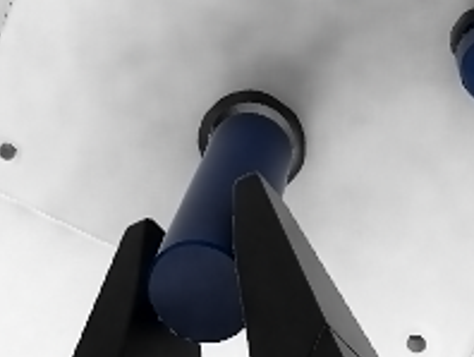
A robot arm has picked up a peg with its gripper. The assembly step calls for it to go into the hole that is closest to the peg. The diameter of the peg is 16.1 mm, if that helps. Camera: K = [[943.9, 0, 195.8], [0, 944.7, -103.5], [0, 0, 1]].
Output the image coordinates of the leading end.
[251, 150]

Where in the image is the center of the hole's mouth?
[251, 144]

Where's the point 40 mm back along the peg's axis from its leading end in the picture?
[212, 259]

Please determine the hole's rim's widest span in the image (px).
88 px

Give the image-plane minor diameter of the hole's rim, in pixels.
82 px

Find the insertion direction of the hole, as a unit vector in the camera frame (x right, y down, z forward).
[0.16, -0.13, 0.98]

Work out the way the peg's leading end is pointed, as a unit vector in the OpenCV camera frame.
[0.21, -0.16, 0.97]

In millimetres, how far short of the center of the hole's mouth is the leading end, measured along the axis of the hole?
2.5 mm

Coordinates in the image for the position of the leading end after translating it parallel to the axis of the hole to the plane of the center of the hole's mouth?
[252, 145]

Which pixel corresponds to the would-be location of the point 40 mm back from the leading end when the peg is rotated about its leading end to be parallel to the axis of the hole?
[223, 253]

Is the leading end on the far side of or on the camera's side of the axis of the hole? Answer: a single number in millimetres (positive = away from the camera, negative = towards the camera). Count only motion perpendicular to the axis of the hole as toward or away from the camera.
0.2

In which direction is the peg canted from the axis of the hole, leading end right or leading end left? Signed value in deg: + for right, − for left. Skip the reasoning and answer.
2

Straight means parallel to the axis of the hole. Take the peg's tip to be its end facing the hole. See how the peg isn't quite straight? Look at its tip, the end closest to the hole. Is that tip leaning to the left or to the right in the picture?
Right

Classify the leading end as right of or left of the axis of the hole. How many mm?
right, 0.3 mm

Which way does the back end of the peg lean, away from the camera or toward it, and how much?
Away from the camera, 2 degrees.

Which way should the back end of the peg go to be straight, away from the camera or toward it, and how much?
Toward the camera, 2 degrees.
